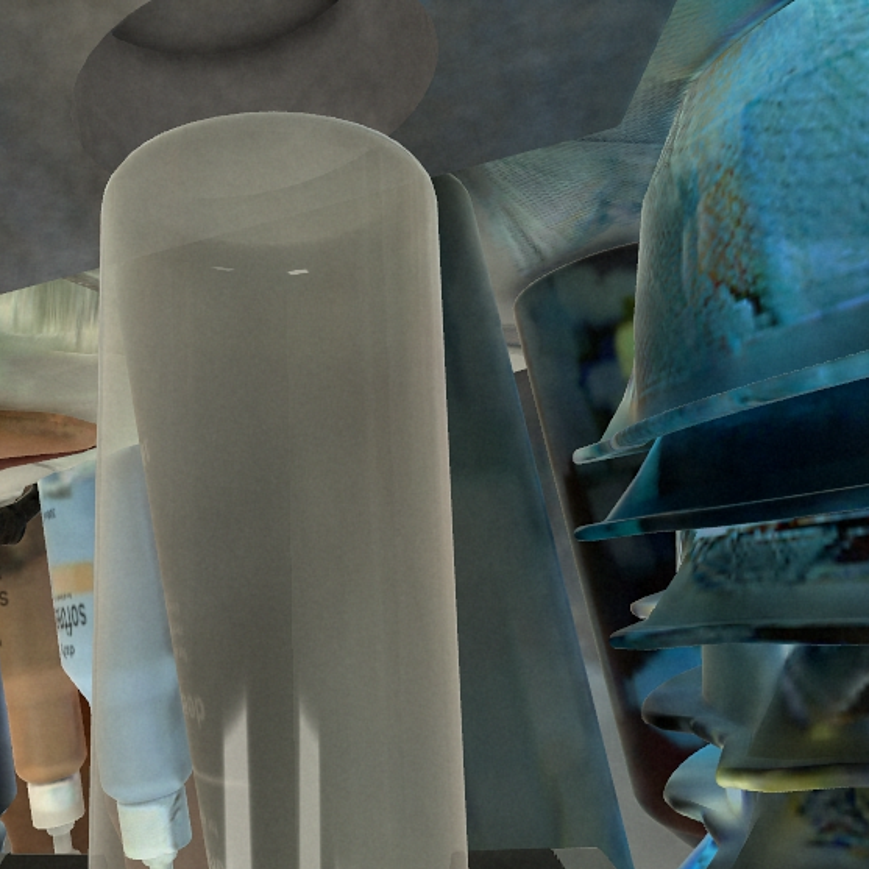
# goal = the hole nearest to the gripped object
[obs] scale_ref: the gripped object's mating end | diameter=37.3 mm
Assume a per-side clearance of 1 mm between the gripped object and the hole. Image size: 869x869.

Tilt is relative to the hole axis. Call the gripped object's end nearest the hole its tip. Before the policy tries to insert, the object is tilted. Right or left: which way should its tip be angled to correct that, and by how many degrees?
Left, 10 degrees
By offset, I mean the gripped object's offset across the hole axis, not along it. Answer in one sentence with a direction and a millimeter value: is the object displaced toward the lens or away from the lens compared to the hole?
It is displaced 6 mm away from the lens.
